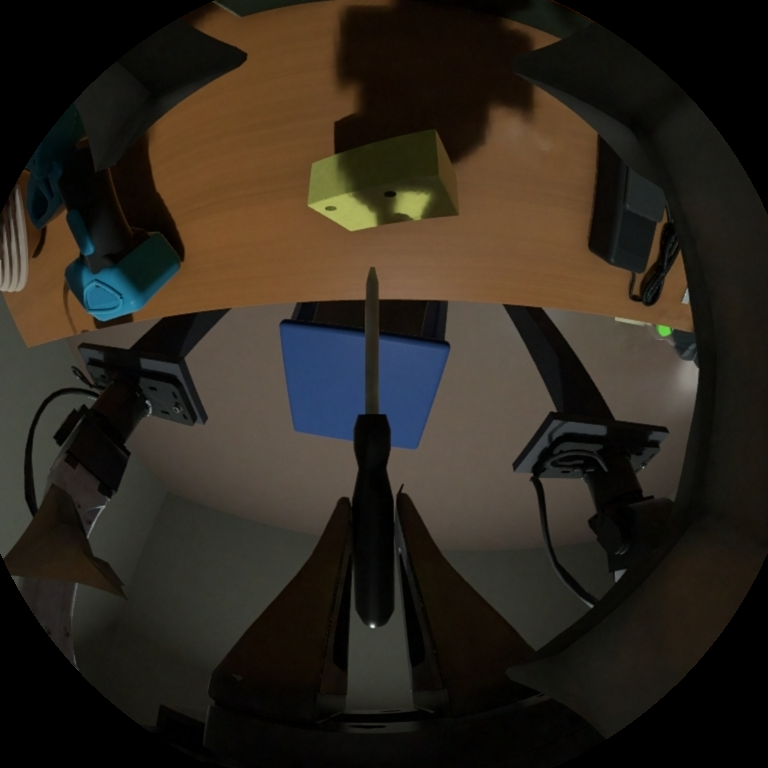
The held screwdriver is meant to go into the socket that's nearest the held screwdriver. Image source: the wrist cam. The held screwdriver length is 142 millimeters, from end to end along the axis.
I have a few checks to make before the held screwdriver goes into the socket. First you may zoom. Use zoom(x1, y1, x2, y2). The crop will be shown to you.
zoom(280, 150, 470, 340)
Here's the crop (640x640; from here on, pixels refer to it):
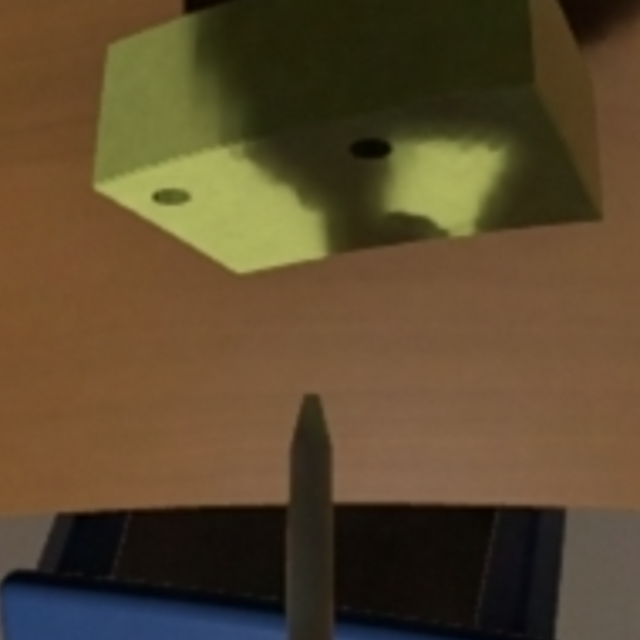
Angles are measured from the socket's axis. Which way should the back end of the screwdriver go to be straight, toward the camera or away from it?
Away from the camera, by 13.9°.
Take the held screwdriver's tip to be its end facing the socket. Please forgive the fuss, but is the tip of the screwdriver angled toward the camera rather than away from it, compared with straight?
No
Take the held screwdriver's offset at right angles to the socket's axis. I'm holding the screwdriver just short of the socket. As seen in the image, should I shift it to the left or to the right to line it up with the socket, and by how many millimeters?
To the right, 6.7 mm
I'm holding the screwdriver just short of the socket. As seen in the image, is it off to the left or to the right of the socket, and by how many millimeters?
To the left, 6.7 mm
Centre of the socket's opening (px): x=370, y=149
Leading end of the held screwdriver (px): x=311, y=397
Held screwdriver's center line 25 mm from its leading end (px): x=310, y=599
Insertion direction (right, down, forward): [0.01, -0.99, -0.13]
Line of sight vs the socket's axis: 60.0°
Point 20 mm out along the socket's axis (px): x=370, y=290
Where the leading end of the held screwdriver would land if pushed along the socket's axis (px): x=316, y=149
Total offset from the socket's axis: 6.7 mm
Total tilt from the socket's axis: 14.0°
